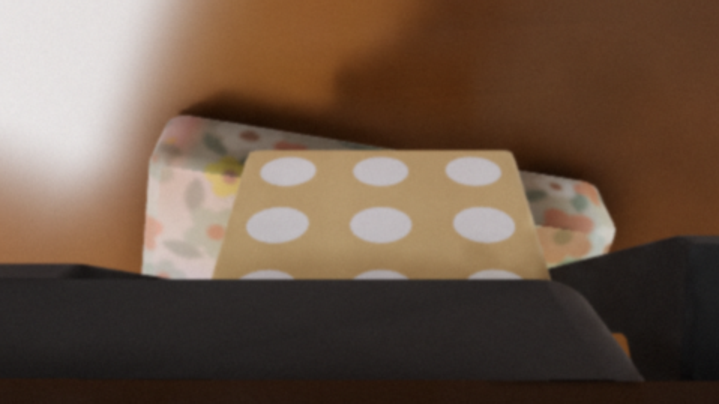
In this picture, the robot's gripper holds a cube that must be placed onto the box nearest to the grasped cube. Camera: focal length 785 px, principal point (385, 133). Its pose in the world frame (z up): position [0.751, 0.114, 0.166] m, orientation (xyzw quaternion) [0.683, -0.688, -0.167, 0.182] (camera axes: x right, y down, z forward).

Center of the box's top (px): (370, 286)
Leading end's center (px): (380, 254)
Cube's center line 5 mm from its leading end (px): (380, 269)
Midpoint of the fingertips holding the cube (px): (380, 318)
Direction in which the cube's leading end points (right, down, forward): [-0.01, -0.48, 0.88]
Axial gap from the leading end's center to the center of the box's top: 5 mm
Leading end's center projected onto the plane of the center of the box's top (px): (380, 242)
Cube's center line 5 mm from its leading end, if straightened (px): (381, 269)
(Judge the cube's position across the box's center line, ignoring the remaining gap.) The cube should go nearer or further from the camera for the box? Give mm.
Further, 13 mm.
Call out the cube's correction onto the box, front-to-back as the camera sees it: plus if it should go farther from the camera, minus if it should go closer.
+13 mm
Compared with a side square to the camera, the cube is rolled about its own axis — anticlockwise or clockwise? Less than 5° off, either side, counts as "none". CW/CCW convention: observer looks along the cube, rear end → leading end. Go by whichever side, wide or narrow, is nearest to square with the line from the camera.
none
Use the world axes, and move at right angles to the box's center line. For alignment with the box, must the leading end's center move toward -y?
No
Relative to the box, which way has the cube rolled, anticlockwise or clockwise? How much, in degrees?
11° anticlockwise
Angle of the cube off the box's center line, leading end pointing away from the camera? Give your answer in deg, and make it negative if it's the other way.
0
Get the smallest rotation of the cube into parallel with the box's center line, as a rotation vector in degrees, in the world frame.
[1, 0, 0]
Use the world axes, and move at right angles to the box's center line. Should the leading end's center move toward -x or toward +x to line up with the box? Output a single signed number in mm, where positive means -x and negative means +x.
13
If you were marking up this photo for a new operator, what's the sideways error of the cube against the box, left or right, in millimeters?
Right, 2 mm
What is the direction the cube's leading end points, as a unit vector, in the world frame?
[0.00, -0.02, -1.00]
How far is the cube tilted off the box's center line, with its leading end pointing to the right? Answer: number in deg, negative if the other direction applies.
1
